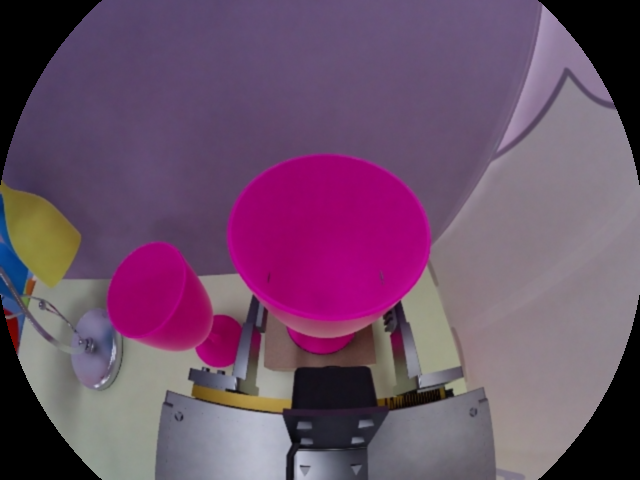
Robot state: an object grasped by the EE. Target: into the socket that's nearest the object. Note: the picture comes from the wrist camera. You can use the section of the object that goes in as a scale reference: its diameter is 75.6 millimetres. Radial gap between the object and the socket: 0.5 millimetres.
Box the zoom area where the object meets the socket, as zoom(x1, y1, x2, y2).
zoom(140, 90, 440, 390)
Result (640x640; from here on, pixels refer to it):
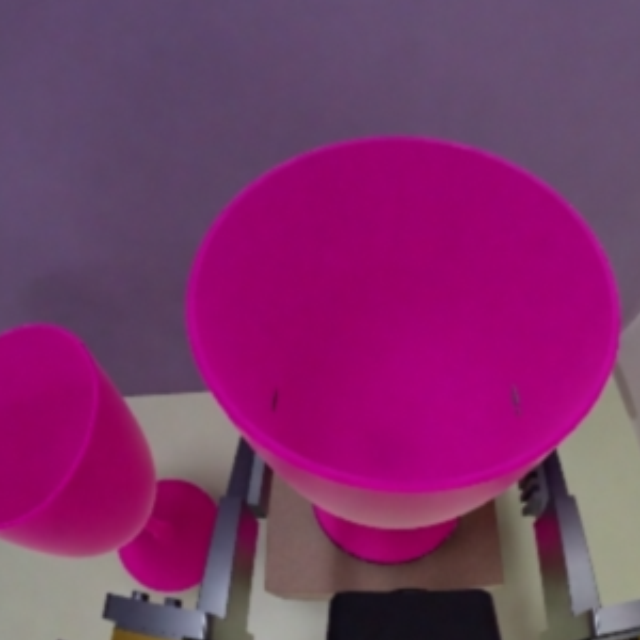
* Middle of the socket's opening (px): (388, 489)
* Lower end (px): (388, 487)
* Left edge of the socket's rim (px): (312, 479)
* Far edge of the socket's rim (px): (396, 421)
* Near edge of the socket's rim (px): (378, 564)
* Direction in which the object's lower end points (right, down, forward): [-0.01, 0.55, 0.84]
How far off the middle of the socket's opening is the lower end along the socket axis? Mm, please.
Unclear from this far: probably 0 to 19 mm. A closer look would help.
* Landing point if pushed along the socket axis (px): (388, 489)
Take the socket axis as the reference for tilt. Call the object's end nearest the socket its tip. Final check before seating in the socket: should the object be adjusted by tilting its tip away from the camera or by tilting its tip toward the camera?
It should be adjusted by tilting its tip 4° toward the camera.
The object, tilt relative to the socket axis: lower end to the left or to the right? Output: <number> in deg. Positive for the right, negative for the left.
0
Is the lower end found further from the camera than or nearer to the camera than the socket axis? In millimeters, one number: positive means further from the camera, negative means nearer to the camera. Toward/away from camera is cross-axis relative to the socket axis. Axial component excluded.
+0.1
